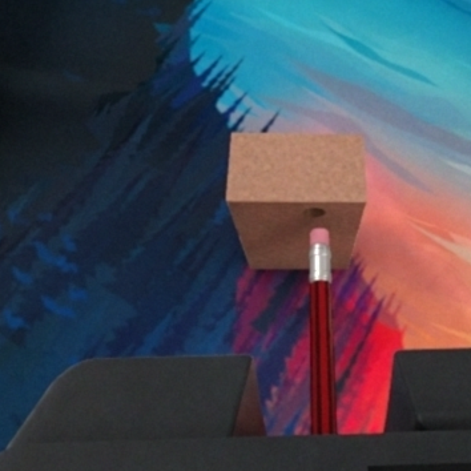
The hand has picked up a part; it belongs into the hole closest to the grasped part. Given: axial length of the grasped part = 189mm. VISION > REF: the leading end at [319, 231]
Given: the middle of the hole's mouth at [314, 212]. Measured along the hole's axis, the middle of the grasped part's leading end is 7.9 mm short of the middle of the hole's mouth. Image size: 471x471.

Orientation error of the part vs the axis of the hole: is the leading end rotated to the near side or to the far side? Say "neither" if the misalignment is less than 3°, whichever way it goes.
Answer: far side
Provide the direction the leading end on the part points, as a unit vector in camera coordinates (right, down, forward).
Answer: [-0.03, -0.85, 0.53]
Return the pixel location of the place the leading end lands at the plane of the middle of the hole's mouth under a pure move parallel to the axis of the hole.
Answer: [319, 213]
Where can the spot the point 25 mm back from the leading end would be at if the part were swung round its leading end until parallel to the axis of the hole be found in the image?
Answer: [319, 293]
